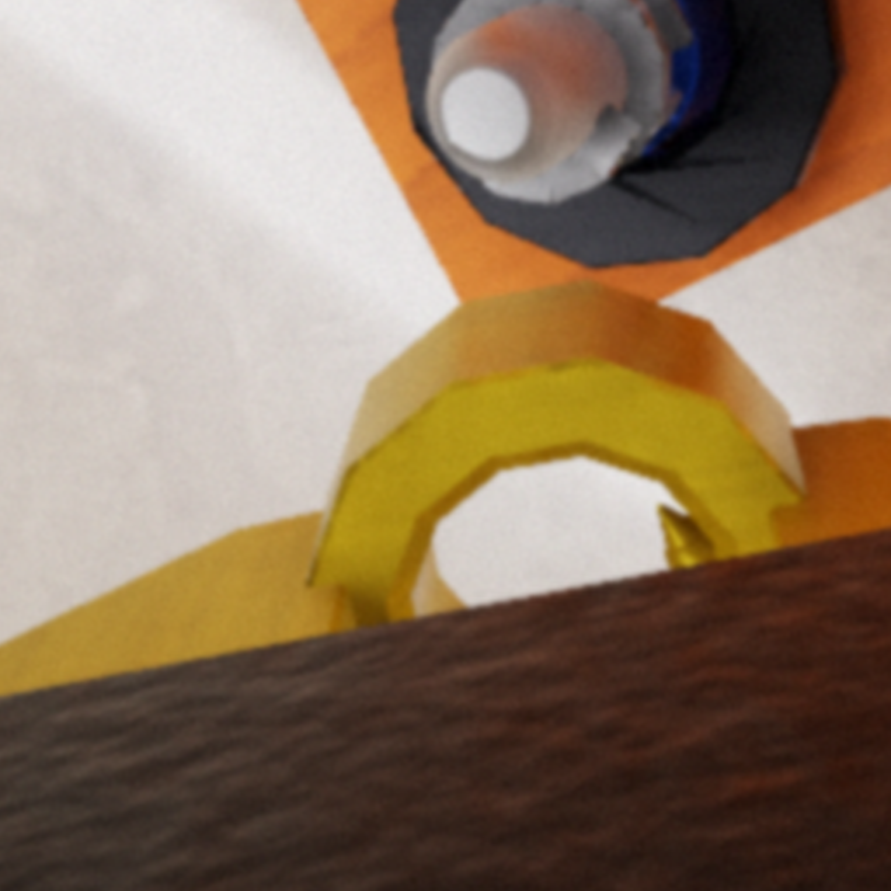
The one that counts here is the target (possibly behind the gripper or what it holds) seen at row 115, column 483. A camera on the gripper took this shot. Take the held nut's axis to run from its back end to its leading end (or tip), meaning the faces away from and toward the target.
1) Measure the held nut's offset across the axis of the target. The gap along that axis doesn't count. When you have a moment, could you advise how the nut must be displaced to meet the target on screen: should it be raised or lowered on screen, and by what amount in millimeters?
Raised, 17.1 mm
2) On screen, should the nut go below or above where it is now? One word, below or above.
above
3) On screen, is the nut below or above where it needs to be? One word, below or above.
below
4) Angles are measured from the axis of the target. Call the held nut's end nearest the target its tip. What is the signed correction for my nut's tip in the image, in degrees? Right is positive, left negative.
16°
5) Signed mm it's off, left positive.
-6.8 mm
